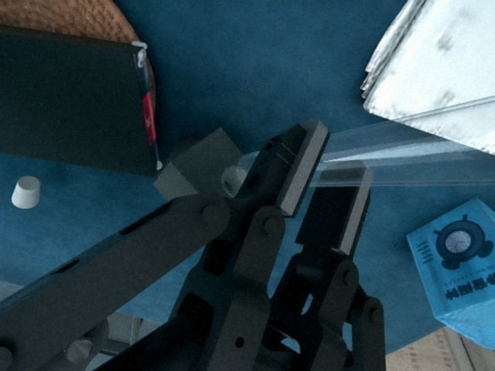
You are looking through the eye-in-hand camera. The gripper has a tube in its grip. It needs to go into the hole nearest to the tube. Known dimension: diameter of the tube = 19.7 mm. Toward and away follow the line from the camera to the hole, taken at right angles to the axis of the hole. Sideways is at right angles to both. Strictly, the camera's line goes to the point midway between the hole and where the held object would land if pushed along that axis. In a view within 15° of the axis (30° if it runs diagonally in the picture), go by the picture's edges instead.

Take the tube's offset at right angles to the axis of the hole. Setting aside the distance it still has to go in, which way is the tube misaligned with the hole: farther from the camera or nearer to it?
Nearer
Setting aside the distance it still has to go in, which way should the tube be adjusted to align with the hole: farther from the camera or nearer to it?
Farther
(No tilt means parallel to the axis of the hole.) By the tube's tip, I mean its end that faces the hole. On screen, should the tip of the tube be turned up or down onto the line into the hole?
down
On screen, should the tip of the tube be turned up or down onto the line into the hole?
down
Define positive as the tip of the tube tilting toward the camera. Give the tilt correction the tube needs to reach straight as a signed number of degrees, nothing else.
14
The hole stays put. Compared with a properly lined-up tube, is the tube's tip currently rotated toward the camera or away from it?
The tip is rotated 14° away from the camera.
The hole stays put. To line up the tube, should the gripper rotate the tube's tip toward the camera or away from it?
Rotate the tip 14° toward the camera.
